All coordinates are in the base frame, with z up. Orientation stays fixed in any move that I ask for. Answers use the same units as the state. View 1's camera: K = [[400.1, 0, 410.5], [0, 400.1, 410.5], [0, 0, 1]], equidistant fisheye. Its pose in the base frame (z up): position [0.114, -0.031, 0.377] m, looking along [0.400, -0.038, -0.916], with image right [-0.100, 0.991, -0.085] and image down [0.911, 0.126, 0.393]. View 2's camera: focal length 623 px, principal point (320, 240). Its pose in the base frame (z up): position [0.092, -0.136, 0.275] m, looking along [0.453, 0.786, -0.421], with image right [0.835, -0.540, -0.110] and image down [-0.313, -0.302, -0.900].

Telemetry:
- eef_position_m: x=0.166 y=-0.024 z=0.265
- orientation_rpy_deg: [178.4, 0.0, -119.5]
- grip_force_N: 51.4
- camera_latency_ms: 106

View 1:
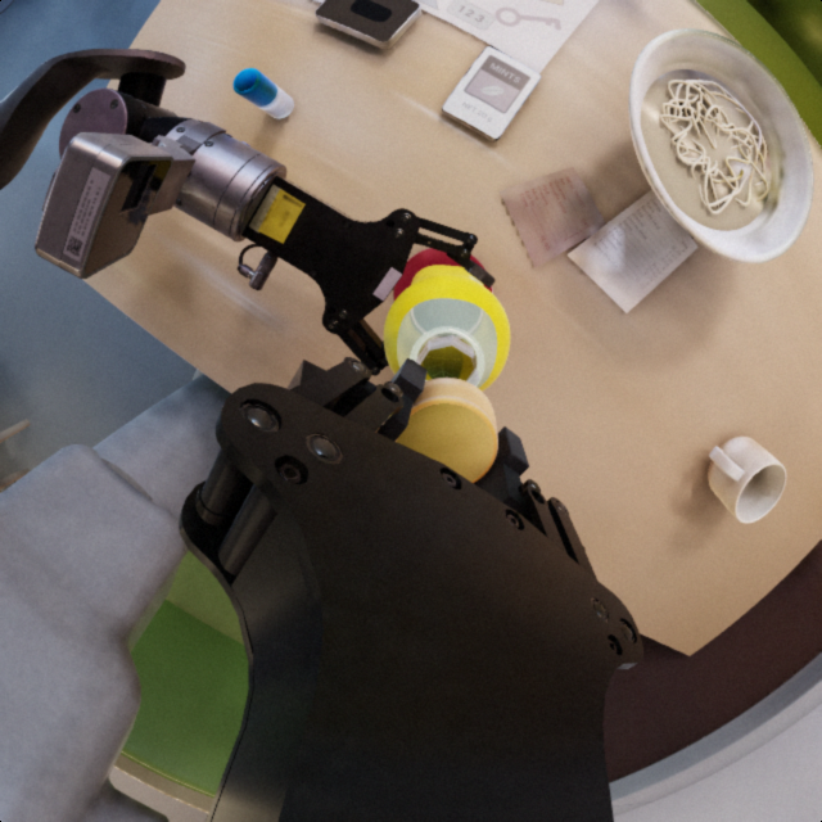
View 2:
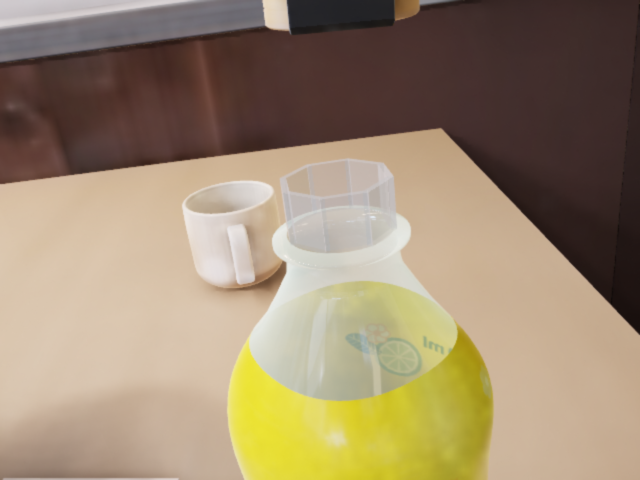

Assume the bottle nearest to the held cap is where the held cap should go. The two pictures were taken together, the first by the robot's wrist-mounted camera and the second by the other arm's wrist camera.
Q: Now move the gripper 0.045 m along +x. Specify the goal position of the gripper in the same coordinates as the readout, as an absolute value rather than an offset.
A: x=0.211 y=-0.024 z=0.265

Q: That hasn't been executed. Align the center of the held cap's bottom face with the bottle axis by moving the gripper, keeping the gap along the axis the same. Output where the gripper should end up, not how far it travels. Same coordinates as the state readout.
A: x=0.160 y=-0.025 z=0.265
